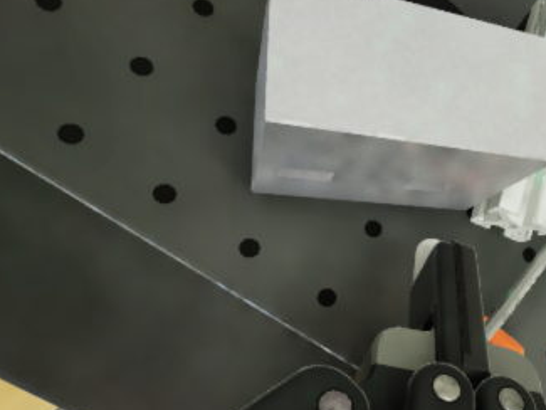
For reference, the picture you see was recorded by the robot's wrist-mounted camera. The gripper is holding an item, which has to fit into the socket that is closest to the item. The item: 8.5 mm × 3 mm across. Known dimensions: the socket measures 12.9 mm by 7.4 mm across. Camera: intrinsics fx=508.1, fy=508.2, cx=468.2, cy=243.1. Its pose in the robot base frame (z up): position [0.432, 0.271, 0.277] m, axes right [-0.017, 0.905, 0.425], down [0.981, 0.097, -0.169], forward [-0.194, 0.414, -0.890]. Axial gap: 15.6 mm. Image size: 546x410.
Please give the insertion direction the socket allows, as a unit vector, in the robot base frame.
[-1.00, -0.05, 0.00]

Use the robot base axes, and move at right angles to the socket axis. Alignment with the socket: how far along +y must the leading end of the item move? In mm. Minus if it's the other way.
-1

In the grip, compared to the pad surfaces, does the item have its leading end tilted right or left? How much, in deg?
Hard to tell from this view: probably between 34 degrees left and 18 degrees right. I'd look again from closer, or from another side.

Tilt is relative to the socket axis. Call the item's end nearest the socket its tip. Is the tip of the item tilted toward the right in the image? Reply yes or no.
yes

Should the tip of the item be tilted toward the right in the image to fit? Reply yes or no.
no

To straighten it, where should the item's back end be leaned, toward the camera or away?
It should be leaned away from the camera.

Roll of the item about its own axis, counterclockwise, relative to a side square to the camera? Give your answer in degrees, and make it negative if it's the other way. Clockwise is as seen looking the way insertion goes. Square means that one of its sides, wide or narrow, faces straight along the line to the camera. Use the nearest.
3

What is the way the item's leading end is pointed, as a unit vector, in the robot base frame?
[-0.99, 0.11, -0.11]

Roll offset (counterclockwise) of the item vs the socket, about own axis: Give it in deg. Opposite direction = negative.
23

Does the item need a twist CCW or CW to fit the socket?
It needs a 23° twist CW.

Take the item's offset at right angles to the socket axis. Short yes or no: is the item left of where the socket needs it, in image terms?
No

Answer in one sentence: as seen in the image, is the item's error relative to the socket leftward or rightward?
Its error is rightward.

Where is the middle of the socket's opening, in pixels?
(428, 187)

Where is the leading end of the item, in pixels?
(433, 240)

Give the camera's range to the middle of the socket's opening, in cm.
14.5 cm

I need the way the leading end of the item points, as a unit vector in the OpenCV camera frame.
[0.07, -0.94, 0.33]

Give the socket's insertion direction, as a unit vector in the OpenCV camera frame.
[-0.03, -0.98, 0.17]

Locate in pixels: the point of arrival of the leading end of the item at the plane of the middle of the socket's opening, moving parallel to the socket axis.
(432, 186)
